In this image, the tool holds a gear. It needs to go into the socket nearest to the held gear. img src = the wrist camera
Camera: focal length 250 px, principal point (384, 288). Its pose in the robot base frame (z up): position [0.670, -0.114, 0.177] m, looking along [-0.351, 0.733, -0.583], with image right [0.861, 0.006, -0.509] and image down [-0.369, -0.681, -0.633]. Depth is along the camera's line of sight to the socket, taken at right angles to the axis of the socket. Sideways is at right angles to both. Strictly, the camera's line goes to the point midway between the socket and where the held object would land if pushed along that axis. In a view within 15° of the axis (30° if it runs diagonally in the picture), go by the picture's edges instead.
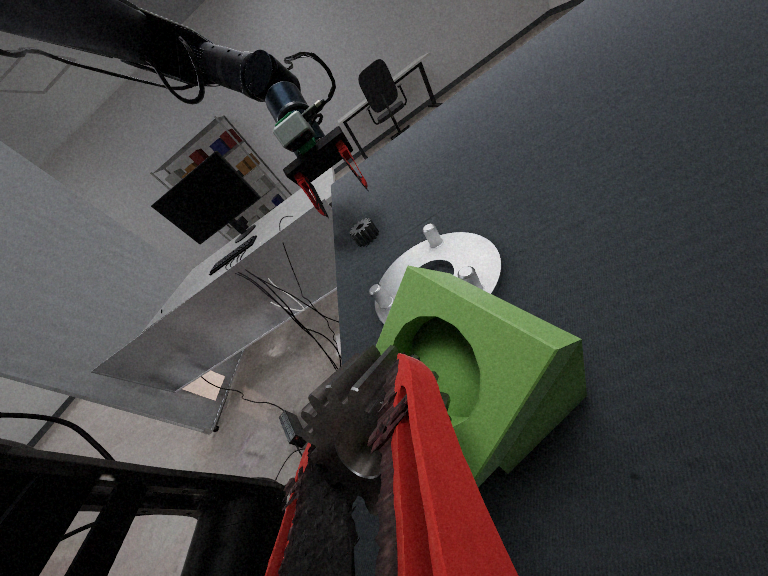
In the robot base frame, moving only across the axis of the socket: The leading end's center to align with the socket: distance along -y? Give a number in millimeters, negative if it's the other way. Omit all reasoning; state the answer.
-5.2

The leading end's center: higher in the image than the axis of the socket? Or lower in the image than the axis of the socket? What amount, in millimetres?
6.2 mm lower

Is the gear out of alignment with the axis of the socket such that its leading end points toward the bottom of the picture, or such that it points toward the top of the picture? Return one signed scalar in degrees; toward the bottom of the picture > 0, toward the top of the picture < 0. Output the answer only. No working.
-25

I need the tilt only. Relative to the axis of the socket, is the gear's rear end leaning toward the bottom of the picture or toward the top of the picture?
Down

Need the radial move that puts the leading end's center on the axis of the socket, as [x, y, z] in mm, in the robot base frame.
[0.6, 5.2, 3.3]

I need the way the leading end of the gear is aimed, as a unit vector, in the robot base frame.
[0.15, 0.81, -0.57]

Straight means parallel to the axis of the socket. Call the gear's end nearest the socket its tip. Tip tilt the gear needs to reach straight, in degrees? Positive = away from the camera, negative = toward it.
-11°

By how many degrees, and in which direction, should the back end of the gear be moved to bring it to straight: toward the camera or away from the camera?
11°, away from the camera

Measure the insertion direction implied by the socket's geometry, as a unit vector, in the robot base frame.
[0.36, 0.46, -0.81]

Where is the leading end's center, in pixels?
(393, 397)

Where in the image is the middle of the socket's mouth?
(428, 369)

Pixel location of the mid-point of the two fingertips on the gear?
(363, 390)

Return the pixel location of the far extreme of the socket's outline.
(393, 380)

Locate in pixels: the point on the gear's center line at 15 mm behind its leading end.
(375, 426)

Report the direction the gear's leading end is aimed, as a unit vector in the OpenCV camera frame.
[0.43, -0.24, 0.87]

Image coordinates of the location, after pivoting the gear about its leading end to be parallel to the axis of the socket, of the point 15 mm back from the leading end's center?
(361, 407)

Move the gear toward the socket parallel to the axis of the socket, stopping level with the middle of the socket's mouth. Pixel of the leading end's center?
(431, 384)

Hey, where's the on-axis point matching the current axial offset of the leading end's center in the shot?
(390, 379)
